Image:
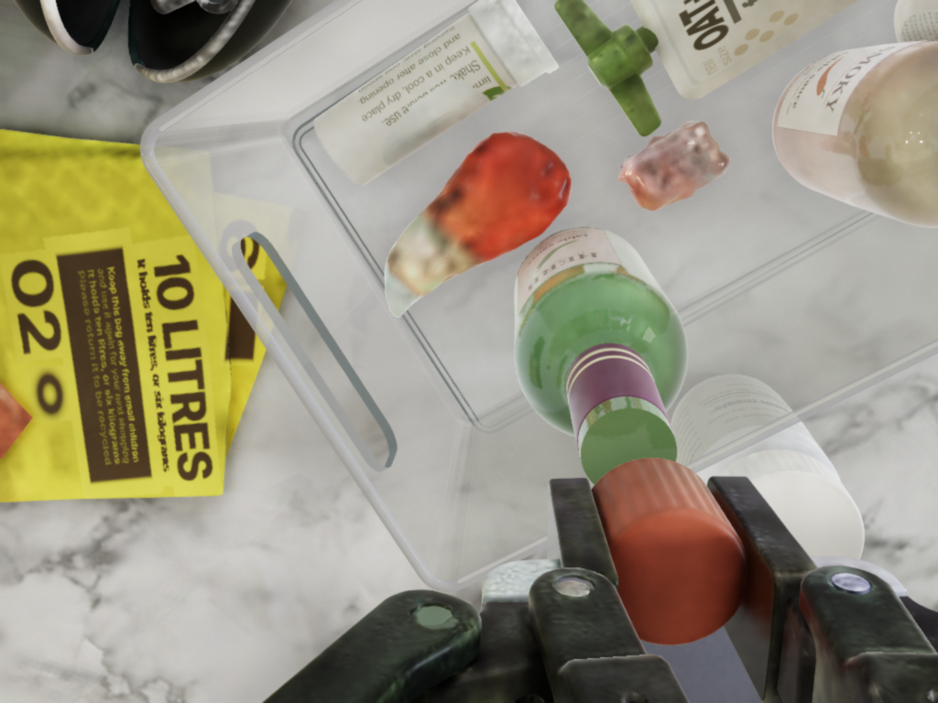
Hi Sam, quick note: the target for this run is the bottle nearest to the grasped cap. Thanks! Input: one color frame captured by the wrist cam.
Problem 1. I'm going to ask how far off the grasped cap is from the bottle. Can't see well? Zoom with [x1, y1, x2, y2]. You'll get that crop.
[470, 350, 780, 660]
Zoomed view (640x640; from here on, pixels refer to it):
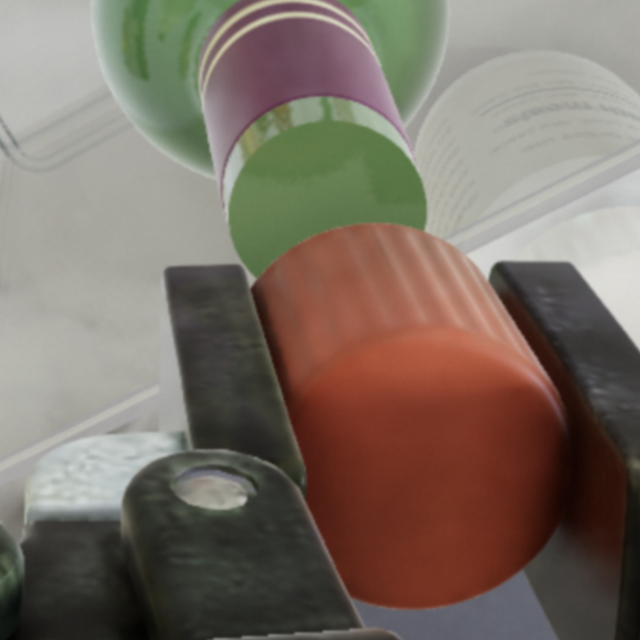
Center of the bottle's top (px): (327, 214)
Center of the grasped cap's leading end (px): (367, 352)
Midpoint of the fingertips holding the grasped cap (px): (358, 370)
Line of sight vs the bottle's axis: 23°
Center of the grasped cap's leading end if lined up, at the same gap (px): (372, 371)
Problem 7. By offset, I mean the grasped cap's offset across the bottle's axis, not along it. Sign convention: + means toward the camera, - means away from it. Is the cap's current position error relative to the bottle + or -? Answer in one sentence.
The error is +.
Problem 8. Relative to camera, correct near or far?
Far
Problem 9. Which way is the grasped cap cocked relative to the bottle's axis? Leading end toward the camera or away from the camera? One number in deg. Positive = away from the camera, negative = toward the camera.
0
